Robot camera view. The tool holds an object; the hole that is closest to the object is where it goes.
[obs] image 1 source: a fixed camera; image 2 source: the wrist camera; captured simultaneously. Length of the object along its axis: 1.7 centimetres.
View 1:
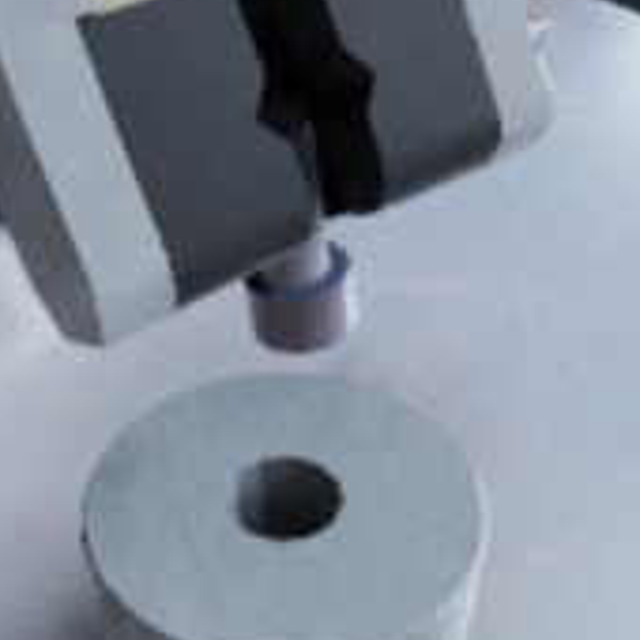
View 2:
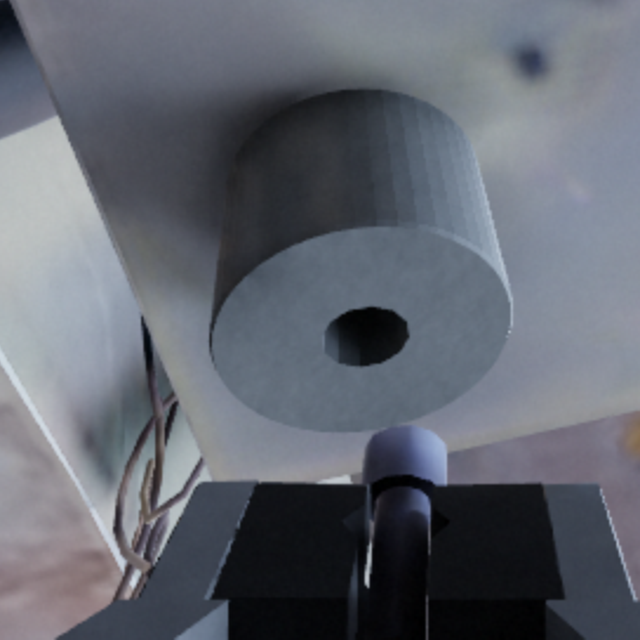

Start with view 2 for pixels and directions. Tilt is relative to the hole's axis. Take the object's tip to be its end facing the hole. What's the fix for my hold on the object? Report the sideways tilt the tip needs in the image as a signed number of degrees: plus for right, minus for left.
-9°
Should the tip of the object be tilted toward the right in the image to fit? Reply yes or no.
no
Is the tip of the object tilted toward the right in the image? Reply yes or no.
yes
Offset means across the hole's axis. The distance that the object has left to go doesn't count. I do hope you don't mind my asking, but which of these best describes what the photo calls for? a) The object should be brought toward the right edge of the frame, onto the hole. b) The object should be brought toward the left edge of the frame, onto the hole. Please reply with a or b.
b
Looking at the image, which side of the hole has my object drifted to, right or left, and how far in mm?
Right, 3 mm
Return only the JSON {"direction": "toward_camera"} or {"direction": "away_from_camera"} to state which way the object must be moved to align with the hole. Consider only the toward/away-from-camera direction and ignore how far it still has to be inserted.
{"direction": "away_from_camera"}
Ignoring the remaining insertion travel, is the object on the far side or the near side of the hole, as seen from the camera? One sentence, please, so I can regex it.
It is on the near side.
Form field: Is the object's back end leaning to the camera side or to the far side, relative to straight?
The back end leans 3° to the camera side.
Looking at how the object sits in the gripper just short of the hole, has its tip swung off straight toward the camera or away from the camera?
Its tip has swung 3° away from the camera.
